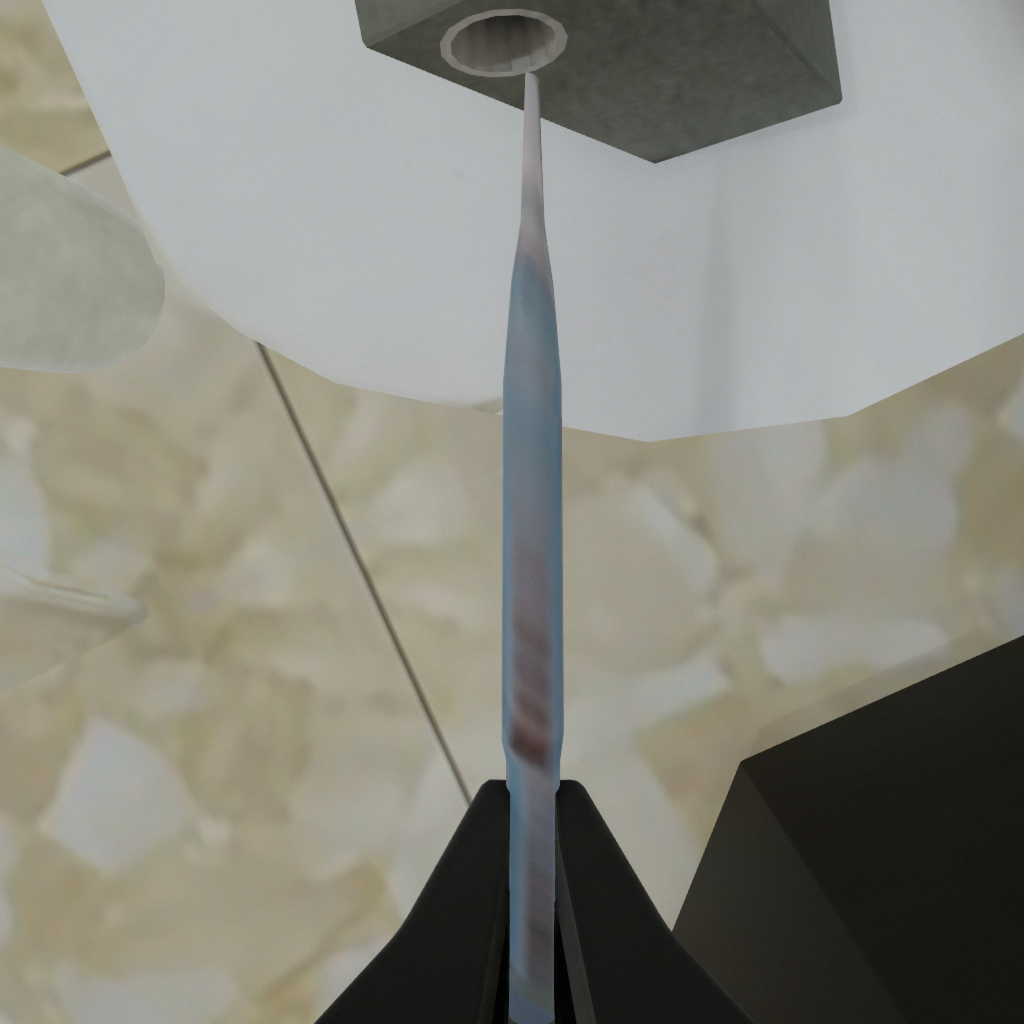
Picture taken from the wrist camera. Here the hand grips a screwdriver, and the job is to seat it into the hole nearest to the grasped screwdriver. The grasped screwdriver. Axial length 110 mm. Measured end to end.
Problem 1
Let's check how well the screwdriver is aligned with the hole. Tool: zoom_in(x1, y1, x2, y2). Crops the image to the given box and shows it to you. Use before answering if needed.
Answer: zoom_in(230, 0, 700, 470)
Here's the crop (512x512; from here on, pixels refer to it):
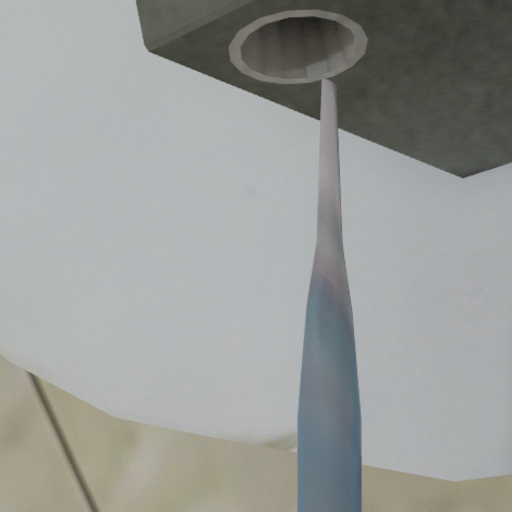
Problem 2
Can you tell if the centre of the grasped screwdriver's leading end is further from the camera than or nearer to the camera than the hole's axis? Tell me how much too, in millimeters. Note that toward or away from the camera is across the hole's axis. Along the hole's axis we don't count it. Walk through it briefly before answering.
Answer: Leading end at (329, 83), hole at (299, 49)
Gap along the axis ≈ 4.2 mm
Pushed straight in, it lands at (321, 38)
Its miss has a component of 5.9 px nearer to the camera
Scale that way ≈ 4.19 px/mm
Offset = 5.9 / 4.19 = 1.4 mm
=> 1.4 mm nearer
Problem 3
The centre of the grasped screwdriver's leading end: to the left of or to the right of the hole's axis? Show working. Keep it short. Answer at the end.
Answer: Leading end at (329, 83), hole at (299, 49)
Gap along the axis ≈ 4.2 mm
Pushed straight in, it lands at (321, 38)
Its miss has a component of 23.6 px to the right
Scale that way ≈ 10.34 px/mm
Offset = 23.6 / 10.34 = 2.3 mm
=> right
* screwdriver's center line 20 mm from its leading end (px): (328, 295)
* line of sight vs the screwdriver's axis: 70°
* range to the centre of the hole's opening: 10.8 cm
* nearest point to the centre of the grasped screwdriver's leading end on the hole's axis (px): (307, 94)
